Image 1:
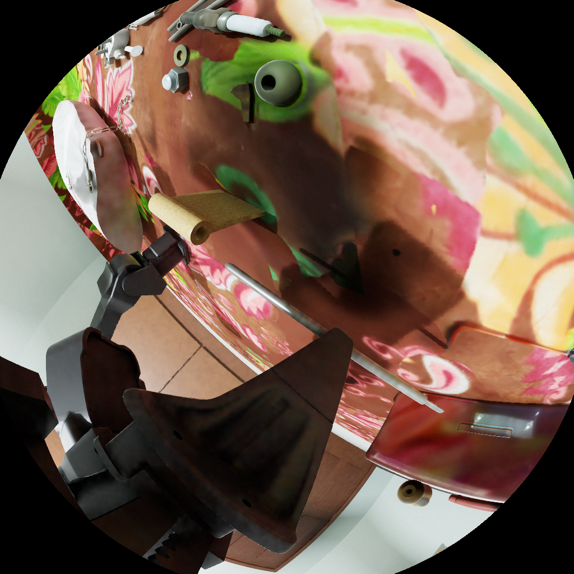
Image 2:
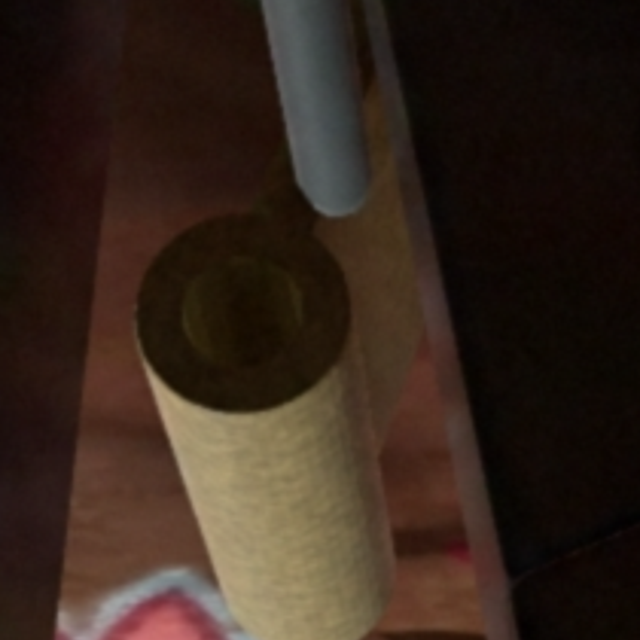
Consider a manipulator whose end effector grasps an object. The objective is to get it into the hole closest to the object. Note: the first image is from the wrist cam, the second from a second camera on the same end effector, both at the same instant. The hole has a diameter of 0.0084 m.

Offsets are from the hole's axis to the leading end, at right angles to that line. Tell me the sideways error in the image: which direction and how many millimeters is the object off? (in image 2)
Right, 8 mm
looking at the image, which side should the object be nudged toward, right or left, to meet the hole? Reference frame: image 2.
left
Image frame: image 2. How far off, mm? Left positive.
-8 mm
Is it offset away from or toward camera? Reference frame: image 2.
Toward
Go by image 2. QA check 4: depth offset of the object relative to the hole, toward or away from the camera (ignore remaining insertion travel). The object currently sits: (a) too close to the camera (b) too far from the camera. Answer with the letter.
a
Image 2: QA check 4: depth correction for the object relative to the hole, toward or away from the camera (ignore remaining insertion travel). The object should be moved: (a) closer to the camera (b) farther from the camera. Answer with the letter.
b
